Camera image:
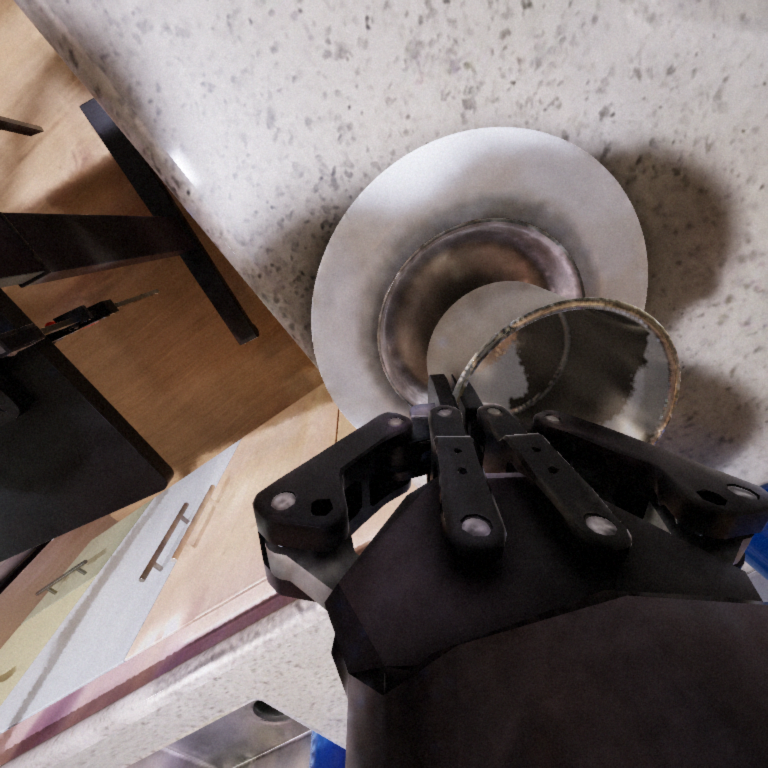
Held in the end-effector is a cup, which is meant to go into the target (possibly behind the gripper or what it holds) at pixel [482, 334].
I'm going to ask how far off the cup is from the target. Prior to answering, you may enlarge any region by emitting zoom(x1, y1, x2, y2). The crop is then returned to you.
zoom(280, 140, 650, 510)
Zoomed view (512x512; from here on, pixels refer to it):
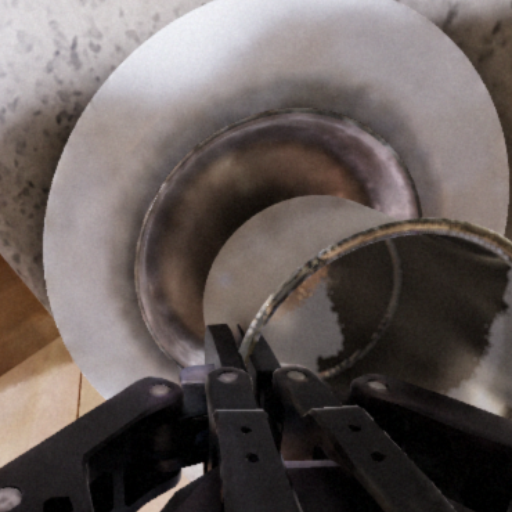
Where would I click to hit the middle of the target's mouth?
(280, 269)
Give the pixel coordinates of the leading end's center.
(301, 297)
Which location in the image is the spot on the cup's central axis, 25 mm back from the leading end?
(322, 317)
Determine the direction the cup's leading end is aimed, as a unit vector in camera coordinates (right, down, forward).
[-0.06, -0.41, 0.91]
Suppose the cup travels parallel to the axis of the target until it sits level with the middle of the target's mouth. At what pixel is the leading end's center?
(298, 294)
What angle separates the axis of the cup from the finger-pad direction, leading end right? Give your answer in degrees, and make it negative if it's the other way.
-2
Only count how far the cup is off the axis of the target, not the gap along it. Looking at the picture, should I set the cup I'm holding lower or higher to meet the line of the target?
higher
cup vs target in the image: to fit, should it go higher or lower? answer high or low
high
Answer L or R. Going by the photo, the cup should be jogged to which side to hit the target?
L
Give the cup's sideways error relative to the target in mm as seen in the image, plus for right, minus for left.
+9.9 mm
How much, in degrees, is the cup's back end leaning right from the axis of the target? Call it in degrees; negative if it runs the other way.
-1
